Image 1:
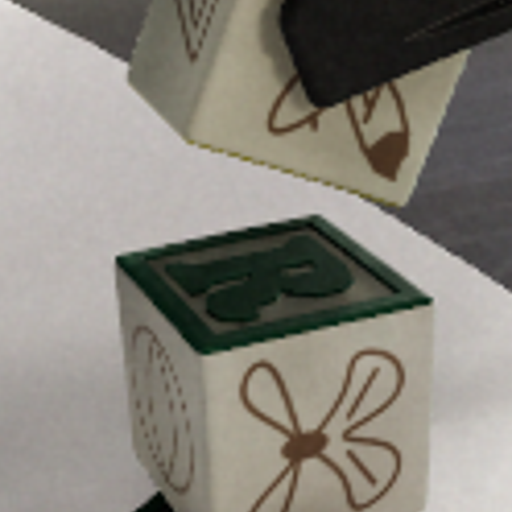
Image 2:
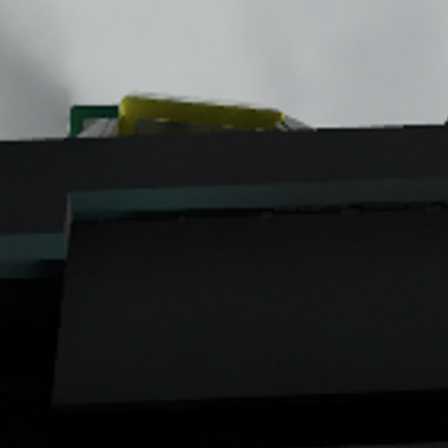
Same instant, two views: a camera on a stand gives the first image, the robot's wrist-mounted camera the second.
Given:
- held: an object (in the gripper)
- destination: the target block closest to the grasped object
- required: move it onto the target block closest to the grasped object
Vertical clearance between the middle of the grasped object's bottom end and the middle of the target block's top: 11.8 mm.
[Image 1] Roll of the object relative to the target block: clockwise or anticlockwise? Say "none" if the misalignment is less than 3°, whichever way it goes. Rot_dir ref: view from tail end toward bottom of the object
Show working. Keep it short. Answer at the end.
Across its bottom, its midline runs from (148, 110) to (359, 175)
Matched to the target block, that would run from (152, 113) to (354, 171)
So it's rolled about 6° clockwise
Final answer: clockwise
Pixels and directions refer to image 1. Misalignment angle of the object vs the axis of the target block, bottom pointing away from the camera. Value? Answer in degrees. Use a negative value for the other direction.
-9
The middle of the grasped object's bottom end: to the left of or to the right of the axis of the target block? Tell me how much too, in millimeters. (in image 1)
0.4 mm left
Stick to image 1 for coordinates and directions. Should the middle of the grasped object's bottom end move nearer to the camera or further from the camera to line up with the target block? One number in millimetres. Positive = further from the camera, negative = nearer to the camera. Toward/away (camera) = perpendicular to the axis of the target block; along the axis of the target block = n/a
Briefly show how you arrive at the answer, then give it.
Image 1: bottom at (258, 142), target block at (268, 272)
Image 2: bottom at (192, 176), target block at (132, 171)
Let g be the gap along the axis, d the offset away from image 1's camera, and s the offset to the right in image 1
s ≈ -0.4 mm
In image 1 it looks 16.4 mm out along the axis: 0.91 g + 0.42 d = 16.4
In image 2 it looks 12.3 mm across the axis (right is positive): 0.89 d - 0.45 s = 12.3
Solving: g = 11.7 mm, d = 13.6 mm
Final answer: -13.6
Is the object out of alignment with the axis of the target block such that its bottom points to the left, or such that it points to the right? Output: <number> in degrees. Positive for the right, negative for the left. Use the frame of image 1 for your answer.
-23
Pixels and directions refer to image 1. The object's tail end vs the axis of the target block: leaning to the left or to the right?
right
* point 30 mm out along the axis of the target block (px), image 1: (255, 28)
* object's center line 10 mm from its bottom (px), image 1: (286, 69)
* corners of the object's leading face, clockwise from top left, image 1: (120, 81), (318, 142), (407, 214), (181, 144)
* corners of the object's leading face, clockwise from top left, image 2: (128, 90), (266, 103), (261, 269), (112, 253)
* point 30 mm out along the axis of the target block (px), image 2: (130, 115)
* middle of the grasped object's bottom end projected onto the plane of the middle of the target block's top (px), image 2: (190, 195)
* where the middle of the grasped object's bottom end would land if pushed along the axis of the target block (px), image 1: (262, 229)
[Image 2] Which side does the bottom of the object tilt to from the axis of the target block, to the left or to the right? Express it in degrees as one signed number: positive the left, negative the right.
0
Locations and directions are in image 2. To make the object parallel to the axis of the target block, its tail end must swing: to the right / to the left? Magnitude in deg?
0°
